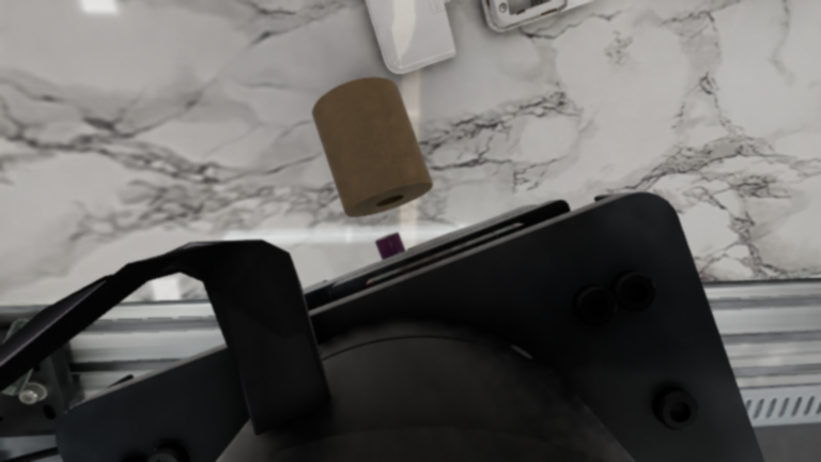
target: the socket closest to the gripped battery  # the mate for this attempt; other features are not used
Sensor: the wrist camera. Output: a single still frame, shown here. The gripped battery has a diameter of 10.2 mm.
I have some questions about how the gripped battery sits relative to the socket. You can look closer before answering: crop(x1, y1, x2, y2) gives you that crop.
crop(320, 150, 430, 260)
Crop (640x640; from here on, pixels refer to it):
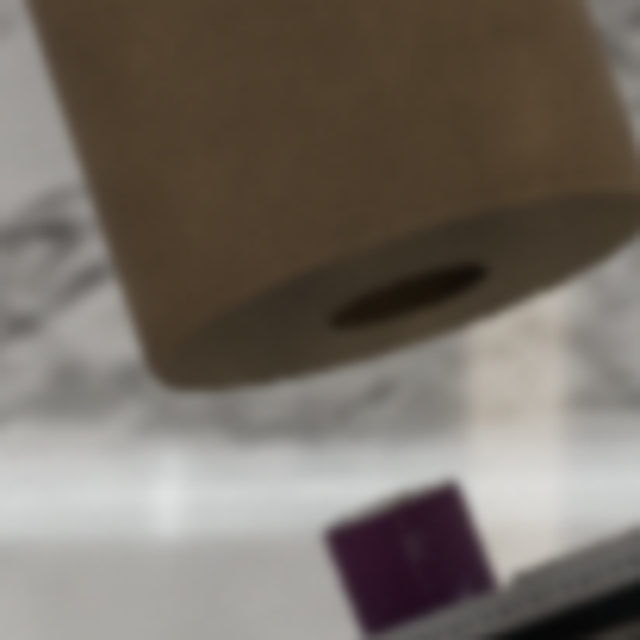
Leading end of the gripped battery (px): [386, 498]
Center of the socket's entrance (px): [408, 297]
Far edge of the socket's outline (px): [412, 313]
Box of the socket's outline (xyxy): [328, 264, 488, 328]
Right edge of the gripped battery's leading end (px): [455, 471]
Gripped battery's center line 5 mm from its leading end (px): [413, 565]
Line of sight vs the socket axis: 78°
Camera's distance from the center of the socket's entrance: 15.9 cm
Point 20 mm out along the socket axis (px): [501, 564]
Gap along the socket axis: 13 mm
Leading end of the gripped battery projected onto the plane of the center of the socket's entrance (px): [325, 319]
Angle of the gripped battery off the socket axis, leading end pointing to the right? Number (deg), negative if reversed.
-2
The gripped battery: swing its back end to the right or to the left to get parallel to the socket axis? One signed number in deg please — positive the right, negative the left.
-2
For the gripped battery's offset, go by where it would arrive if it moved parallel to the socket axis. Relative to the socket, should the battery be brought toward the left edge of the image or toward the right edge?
It should be brought toward the right edge.
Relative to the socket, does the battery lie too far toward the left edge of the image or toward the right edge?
It lies too far toward the left edge.
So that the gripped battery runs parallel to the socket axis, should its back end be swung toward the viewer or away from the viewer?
Toward
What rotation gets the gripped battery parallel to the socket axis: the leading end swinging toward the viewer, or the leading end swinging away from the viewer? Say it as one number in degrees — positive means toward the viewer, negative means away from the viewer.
-11
